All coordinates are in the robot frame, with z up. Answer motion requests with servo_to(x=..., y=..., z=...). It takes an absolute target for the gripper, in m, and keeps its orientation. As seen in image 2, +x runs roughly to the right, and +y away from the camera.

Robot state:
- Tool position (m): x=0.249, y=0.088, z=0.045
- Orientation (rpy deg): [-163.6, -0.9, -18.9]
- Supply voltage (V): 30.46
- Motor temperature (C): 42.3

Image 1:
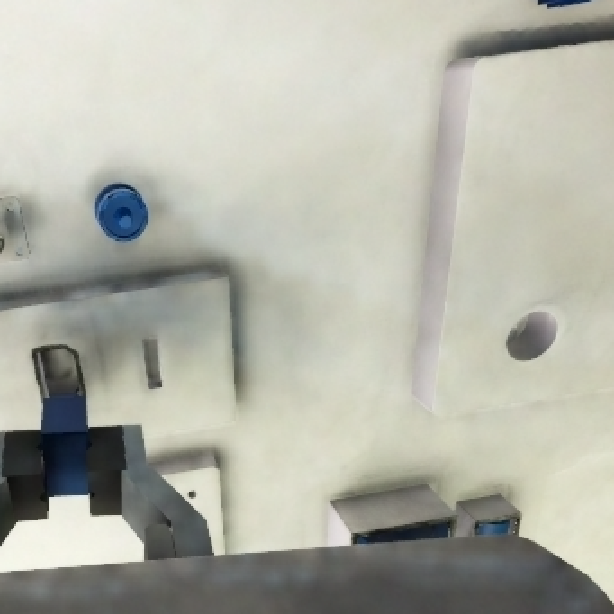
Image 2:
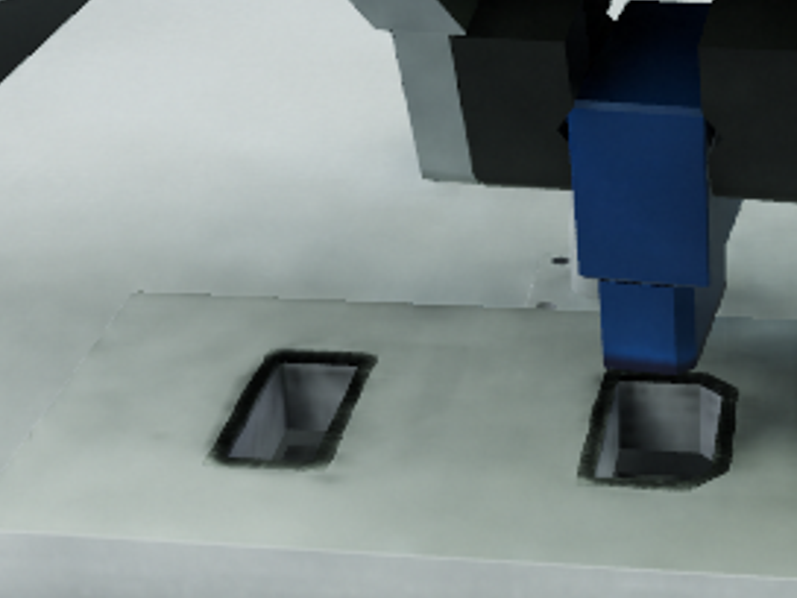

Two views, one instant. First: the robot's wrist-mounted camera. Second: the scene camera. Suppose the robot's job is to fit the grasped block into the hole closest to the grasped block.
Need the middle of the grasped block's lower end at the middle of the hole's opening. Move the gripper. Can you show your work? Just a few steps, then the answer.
Now at x=0.249, y=0.088, z=0.045
Move by x=0.000, y=0.006, z=-0.014
x: 0.249 + 0.000 = 0.249
y: 0.088 + 0.006 = 0.094
z: 0.045 - 0.014 = 0.031
Answer: servo_to(x=0.249, y=0.094, z=0.031)
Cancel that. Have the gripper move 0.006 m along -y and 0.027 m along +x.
servo_to(x=0.276, y=0.082, z=0.045)
